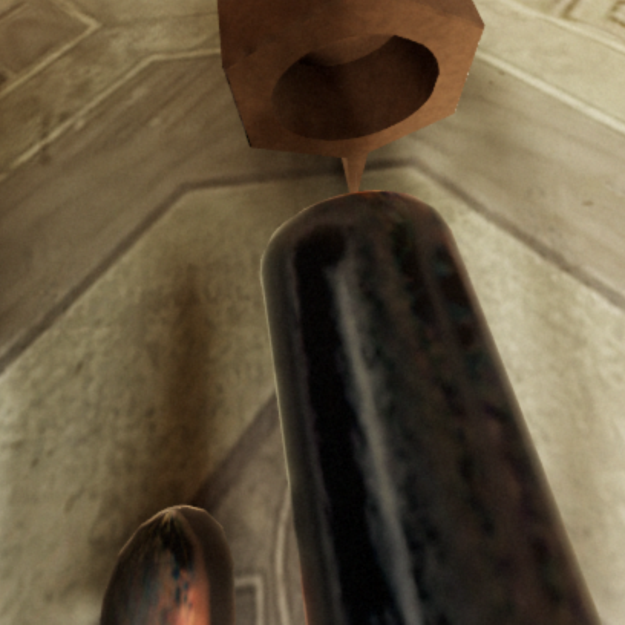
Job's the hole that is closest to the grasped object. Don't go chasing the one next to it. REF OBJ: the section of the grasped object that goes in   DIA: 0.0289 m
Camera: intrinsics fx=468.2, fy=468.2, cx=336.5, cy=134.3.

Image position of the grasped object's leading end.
(347, 219)
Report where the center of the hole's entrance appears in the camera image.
(356, 94)
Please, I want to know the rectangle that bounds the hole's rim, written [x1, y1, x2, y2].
[271, 34, 439, 140]
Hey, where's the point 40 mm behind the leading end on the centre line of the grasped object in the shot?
(426, 554)
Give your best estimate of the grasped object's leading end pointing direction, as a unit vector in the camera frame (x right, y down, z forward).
[-0.20, -0.81, 0.55]
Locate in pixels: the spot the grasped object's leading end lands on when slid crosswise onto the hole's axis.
(387, 212)
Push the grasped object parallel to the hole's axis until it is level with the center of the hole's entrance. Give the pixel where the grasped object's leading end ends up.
(321, 99)
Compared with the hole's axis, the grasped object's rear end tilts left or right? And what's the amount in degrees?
Right, 1°
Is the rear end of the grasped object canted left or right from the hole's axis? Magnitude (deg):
Right, 1°
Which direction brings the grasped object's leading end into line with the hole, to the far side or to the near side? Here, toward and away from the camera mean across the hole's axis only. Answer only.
Far side
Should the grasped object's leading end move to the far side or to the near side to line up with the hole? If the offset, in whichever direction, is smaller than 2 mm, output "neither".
neither
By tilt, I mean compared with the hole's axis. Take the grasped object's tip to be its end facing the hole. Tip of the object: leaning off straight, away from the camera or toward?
Away
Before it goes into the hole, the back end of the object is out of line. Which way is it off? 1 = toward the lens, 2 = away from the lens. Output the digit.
1
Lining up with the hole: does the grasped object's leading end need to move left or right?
Right
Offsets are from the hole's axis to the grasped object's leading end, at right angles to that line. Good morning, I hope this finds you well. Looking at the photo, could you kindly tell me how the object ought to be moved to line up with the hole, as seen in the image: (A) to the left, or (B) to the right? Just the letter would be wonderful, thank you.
B
